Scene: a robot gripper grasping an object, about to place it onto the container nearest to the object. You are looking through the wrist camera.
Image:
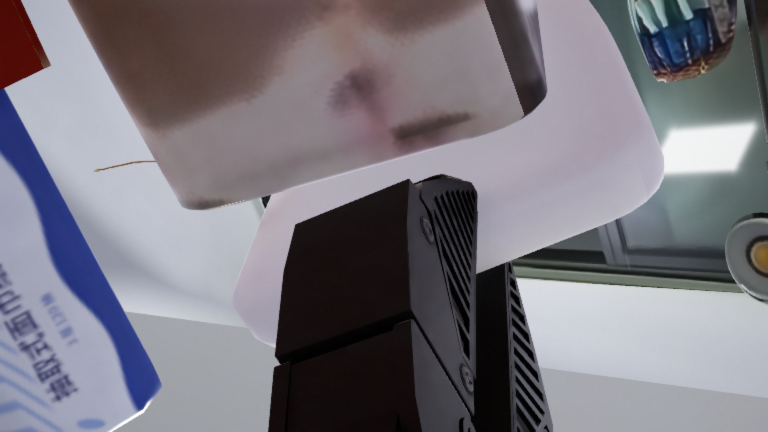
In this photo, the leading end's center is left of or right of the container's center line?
right
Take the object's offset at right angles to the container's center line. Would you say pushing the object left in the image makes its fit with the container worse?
No
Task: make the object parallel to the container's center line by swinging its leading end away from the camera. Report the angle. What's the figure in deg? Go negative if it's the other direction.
0
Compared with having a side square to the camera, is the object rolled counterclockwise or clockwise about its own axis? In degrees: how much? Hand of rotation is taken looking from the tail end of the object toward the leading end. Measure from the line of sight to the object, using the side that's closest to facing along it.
counterclockwise, 13°
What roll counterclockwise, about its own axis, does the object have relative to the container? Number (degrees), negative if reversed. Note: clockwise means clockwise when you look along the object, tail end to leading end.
-3
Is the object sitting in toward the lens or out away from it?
in
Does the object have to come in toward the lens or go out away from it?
out
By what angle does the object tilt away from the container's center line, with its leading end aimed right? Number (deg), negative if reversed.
-8
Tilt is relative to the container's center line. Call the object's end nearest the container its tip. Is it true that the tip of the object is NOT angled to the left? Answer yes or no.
no
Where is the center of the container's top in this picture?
(386,75)
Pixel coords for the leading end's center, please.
(403,108)
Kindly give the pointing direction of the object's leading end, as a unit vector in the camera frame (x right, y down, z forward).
[-0.46, -0.79, -0.41]
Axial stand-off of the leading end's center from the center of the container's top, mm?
10.1 mm
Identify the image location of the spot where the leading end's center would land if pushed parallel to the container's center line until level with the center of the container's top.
(392,79)
